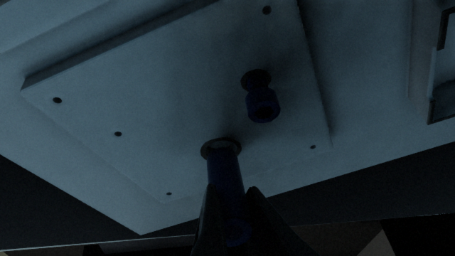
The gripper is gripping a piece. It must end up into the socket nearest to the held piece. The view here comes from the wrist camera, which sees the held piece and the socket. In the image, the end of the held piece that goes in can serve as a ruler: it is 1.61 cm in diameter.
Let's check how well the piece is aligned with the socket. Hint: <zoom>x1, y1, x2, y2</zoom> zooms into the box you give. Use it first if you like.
<zoom>140, 86, 310, 256</zoom>
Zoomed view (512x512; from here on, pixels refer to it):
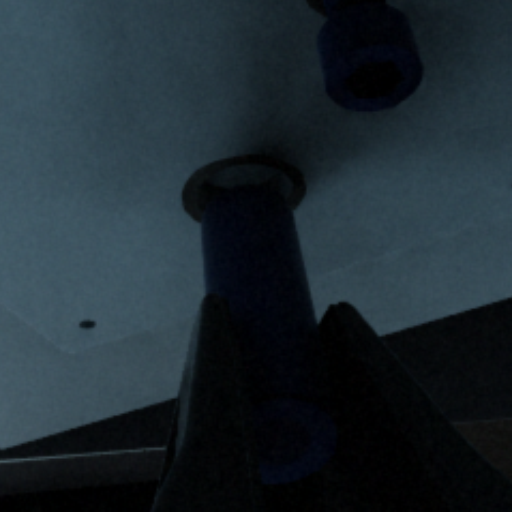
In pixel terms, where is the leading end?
(247, 222)
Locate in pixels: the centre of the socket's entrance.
(244, 194)
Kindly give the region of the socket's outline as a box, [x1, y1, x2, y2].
[196, 164, 293, 222]
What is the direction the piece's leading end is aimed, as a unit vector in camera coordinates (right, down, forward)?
[-0.10, -0.48, 0.87]
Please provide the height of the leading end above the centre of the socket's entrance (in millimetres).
5.9 mm
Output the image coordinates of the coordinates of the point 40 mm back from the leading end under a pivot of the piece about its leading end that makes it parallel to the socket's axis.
(277, 447)
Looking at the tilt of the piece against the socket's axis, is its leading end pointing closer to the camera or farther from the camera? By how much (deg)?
Farther, 20°
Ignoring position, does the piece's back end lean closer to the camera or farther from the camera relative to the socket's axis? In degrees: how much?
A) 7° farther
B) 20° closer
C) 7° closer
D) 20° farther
B
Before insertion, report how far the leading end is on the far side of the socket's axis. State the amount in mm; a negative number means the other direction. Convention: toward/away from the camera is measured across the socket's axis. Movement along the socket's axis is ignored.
0.0
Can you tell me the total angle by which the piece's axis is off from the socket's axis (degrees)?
20°
